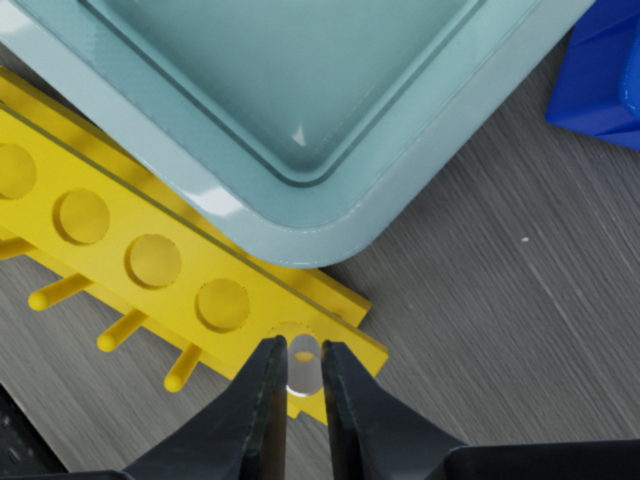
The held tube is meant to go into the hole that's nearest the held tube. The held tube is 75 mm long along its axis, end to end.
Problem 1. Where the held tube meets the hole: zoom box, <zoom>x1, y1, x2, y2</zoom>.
<zoom>230, 300, 390, 460</zoom>
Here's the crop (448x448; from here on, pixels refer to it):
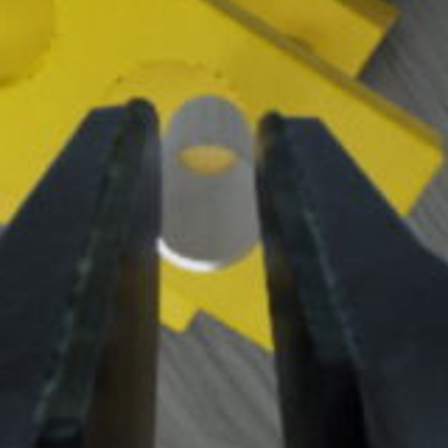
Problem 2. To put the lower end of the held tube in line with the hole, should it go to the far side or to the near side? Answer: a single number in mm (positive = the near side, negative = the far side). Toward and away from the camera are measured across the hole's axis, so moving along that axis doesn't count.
-2
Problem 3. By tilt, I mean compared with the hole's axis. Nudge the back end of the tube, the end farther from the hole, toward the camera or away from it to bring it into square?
Away from it
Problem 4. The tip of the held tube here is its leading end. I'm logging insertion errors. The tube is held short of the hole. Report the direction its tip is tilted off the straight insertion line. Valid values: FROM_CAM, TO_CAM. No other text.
FROM_CAM
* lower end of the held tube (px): (208, 134)
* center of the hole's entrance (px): (171, 136)
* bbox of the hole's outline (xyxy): [94, 62, 247, 210]
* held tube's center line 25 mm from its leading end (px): (207, 151)
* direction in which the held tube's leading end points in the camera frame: [-0.03, 0.11, 0.99]
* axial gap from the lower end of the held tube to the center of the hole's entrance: 5 mm
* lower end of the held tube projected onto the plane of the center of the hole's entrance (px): (208, 124)
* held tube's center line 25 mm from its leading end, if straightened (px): (206, 198)
